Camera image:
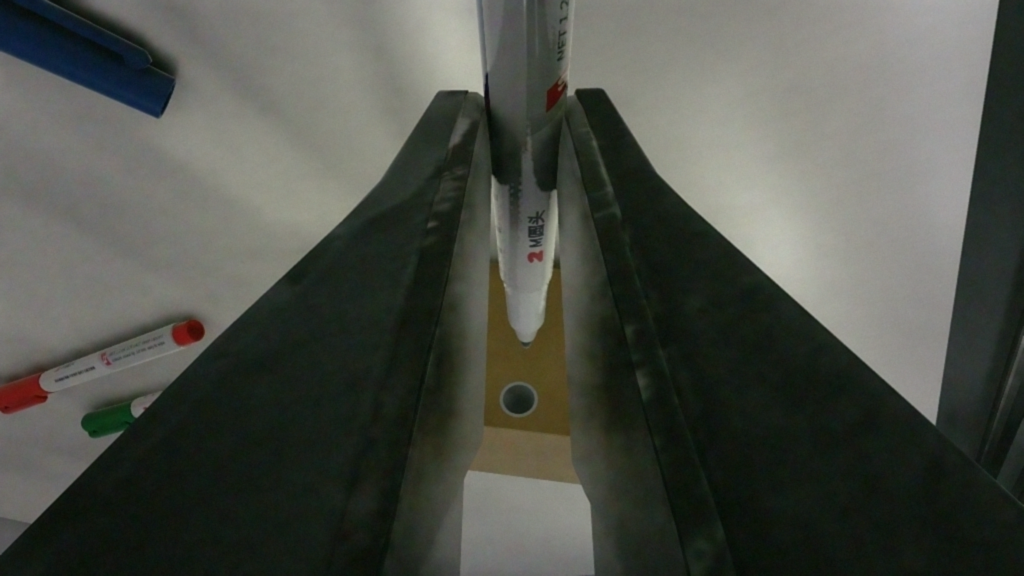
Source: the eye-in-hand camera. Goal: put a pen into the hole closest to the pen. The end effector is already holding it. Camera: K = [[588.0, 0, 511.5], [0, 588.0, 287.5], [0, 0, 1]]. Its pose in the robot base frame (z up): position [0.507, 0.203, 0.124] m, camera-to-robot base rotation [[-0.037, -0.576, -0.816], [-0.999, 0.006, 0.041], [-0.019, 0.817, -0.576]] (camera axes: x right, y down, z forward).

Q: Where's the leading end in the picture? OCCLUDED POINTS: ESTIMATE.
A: (526, 345)
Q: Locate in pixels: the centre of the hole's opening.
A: (518, 399)
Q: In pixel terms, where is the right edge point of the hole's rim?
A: (534, 398)
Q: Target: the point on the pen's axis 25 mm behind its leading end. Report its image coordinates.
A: (526, 297)
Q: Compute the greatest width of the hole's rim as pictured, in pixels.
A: 32
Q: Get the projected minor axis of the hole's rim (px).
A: 29
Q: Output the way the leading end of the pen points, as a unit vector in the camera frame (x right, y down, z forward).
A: [0.02, 0.48, 0.87]
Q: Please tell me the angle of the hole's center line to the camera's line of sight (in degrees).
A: 25
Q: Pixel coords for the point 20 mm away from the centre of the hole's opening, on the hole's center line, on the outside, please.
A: (516, 366)
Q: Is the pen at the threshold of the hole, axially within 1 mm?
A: No
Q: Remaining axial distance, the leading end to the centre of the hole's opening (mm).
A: 31.0 mm
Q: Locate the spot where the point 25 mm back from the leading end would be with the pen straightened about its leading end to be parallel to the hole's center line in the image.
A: (524, 286)
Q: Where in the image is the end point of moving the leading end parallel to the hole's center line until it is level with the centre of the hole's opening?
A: (528, 398)
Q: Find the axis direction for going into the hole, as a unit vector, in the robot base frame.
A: [-1.00, 0.00, 0.00]
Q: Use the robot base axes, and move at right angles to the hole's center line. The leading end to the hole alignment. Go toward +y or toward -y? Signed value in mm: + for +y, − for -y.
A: 2.7
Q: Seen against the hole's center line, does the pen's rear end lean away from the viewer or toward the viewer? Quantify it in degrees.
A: 6° toward
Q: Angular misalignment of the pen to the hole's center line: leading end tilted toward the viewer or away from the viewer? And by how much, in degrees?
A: 6° away
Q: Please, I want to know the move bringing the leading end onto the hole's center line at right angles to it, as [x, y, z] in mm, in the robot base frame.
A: [0.0, 2.7, 0.1]
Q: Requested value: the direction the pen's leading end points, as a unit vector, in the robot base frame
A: [-0.99, 0.02, -0.11]
